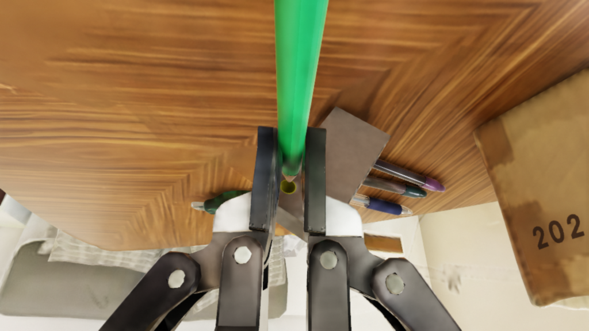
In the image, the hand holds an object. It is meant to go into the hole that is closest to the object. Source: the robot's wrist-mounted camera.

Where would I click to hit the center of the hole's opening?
[288, 186]
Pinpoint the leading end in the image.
[289, 182]
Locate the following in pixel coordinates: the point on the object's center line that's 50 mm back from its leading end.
[292, 142]
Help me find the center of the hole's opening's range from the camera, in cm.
15.4 cm
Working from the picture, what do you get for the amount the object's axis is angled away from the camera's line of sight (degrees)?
16 degrees
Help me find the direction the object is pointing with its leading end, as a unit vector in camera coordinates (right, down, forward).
[-0.04, 0.34, 0.94]
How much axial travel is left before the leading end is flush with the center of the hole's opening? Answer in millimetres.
2.1 mm
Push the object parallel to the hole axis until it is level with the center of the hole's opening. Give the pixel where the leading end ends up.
[288, 184]
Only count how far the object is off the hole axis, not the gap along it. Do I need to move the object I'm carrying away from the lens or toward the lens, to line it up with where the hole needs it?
I need to move it toward the lens.
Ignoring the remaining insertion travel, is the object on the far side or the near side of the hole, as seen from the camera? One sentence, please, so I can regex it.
It is on the far side.
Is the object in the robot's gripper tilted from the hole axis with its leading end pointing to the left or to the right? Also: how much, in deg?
Right, 1 degree
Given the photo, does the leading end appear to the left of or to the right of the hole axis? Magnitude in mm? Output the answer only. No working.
Right, 0.3 mm
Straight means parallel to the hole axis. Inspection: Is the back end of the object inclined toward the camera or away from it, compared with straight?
The back end is inclined 11° toward the camera.
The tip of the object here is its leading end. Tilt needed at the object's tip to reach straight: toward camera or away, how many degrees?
Toward, 11°
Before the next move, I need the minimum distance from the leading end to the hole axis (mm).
1.1 mm
